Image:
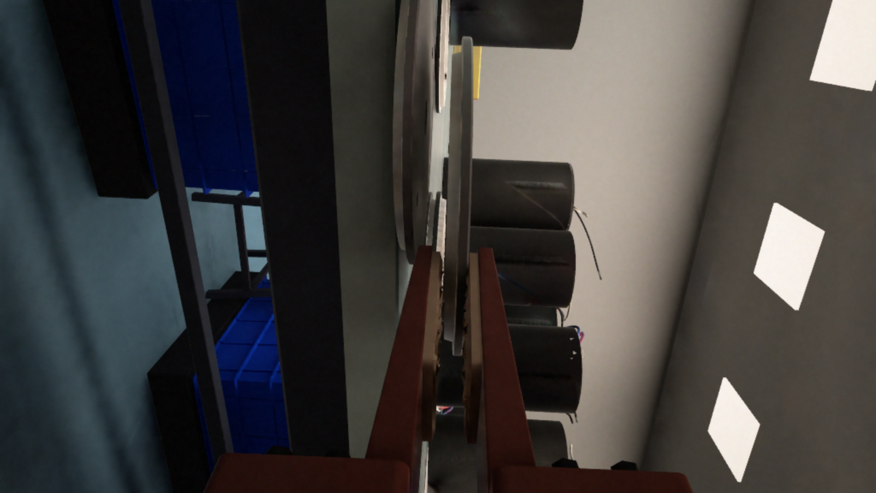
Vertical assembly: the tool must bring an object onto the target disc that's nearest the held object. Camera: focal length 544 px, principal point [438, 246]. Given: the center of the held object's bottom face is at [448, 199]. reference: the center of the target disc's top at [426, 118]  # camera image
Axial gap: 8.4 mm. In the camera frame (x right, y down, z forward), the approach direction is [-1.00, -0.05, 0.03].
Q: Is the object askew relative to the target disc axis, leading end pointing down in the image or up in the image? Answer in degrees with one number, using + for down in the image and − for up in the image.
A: +1
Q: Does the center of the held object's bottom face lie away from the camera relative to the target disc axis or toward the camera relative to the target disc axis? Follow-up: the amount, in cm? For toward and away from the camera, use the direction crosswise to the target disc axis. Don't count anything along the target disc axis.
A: Hard to tell from this view: somewhere between 1.3 cm toward and 0.2 cm away. I'd look again from closer, or from another side.
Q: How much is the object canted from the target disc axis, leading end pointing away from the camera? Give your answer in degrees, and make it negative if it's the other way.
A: 0
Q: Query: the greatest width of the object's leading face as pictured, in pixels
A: 287
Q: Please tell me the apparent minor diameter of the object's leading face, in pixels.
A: 2
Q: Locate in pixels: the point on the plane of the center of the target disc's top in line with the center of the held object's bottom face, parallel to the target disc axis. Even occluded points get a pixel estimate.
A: [421, 198]
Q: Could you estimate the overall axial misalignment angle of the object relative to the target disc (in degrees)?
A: 1
